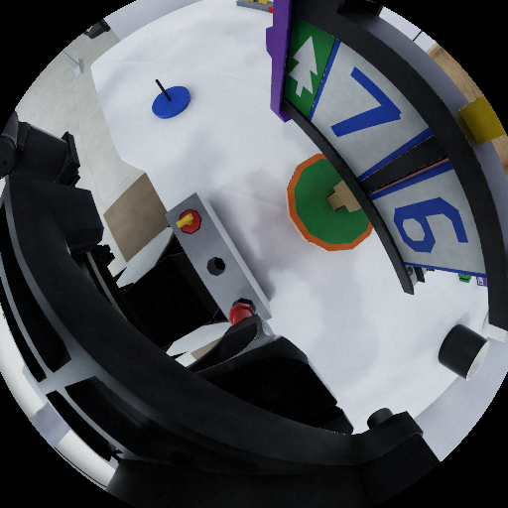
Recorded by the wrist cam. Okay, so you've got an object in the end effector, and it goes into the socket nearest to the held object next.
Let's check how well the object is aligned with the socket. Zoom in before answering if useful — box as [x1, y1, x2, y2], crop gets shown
[200, 260, 300, 360]
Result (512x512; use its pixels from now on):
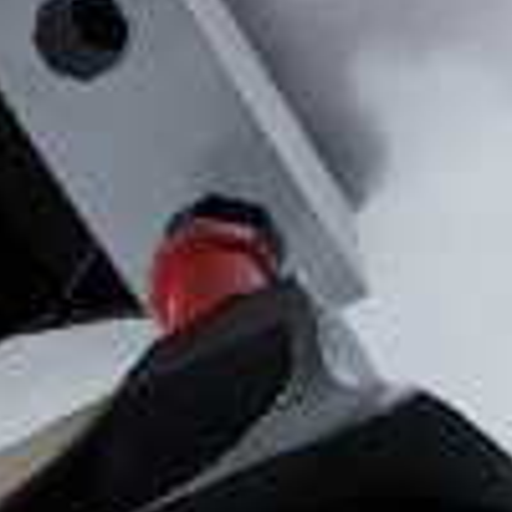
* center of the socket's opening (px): (222, 255)
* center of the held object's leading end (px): (210, 278)
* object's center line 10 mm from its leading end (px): (218, 297)
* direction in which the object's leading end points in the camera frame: [-0.18, 0.03, 0.98]
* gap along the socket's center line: 0.0207 m
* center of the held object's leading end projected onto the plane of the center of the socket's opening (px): (220, 232)
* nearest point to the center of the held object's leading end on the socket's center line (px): (213, 303)
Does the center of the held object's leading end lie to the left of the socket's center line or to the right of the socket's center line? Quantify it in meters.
0.0012 m left
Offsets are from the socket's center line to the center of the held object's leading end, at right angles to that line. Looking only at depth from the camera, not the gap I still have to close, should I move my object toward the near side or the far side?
Toward the far side.
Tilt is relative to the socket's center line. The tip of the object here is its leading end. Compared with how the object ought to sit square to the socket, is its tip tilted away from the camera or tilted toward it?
Away from the camera
